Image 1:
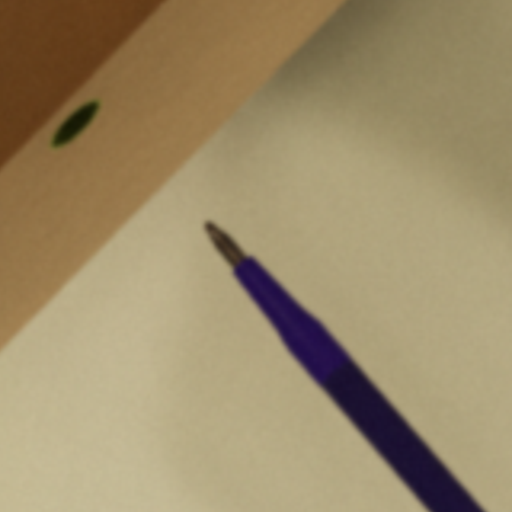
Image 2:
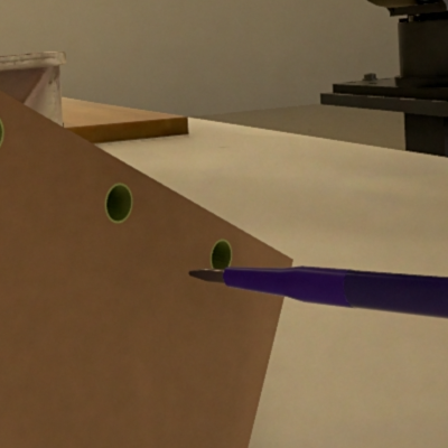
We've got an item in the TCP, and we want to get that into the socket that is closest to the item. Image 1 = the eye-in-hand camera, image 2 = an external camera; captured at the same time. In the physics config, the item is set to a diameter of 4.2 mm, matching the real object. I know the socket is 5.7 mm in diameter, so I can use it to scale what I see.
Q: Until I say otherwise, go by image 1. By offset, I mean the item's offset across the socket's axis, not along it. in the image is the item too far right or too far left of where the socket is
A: too far right

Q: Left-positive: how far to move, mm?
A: 2 mm

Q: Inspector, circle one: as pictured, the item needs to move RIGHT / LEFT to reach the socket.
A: Left

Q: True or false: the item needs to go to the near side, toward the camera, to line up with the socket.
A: True

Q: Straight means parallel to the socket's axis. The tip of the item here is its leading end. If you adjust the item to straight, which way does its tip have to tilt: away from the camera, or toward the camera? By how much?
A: Toward the camera, 8 degrees

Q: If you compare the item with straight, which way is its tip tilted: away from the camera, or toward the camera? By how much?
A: Away from the camera, 8 degrees

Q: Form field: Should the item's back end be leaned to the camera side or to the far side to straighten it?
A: The back end should be leaned 8° to the far side.

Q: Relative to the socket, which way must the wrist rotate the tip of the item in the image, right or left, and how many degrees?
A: Left, 4 degrees

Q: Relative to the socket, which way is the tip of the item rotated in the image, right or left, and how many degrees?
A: Right, 4 degrees
